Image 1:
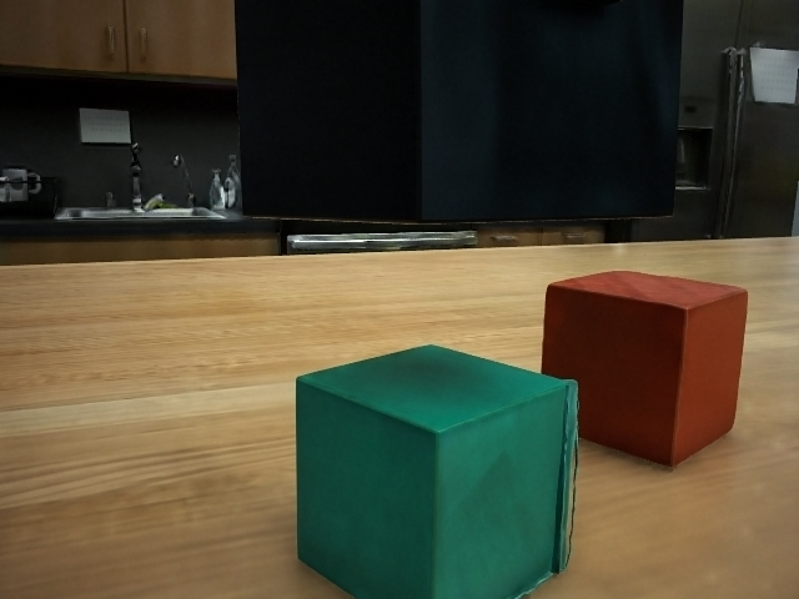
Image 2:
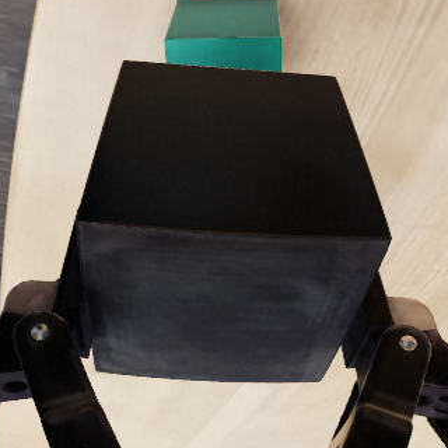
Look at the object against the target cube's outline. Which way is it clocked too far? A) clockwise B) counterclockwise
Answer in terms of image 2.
A
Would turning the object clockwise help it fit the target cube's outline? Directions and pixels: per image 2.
No.
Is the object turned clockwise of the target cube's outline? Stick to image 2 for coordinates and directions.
Yes.
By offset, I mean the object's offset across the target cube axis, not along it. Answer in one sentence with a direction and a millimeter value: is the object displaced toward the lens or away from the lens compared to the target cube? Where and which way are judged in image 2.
It is displaced 2.4 mm away from the lens.
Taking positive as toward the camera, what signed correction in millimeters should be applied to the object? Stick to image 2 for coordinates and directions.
+2.4 mm
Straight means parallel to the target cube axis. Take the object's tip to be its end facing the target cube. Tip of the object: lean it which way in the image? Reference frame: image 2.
Right
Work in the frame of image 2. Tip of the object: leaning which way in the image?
Left
